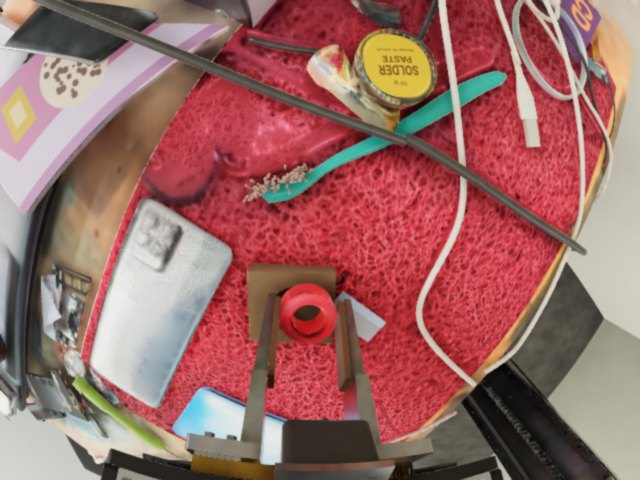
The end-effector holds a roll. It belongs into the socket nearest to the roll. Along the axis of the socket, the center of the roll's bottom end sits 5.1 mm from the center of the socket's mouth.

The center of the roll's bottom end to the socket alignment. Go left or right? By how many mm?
5.7 mm left

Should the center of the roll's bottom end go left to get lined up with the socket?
Yes

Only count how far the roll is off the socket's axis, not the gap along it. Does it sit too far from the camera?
No.

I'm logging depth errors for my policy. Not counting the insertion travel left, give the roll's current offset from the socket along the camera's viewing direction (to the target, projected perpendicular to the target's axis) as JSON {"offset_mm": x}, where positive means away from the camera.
{"offset_mm": -4.7}

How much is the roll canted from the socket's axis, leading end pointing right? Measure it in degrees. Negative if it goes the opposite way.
-4.9

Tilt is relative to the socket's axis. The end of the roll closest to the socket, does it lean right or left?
It leans left.

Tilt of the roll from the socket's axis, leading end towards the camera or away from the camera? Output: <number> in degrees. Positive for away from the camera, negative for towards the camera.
0.8

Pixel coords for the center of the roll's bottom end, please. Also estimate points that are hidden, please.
(305, 308)

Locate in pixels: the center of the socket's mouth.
(296, 311)

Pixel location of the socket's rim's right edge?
(322, 311)

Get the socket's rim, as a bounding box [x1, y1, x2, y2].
[269, 286, 322, 333]

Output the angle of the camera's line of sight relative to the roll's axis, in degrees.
25.2

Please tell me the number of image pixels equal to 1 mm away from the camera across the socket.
1.5

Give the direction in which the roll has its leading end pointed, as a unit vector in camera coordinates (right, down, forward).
[-0.14, -0.20, 0.97]

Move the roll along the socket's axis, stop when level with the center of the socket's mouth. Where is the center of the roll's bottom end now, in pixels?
(305, 304)

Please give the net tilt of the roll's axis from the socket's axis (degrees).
4.9
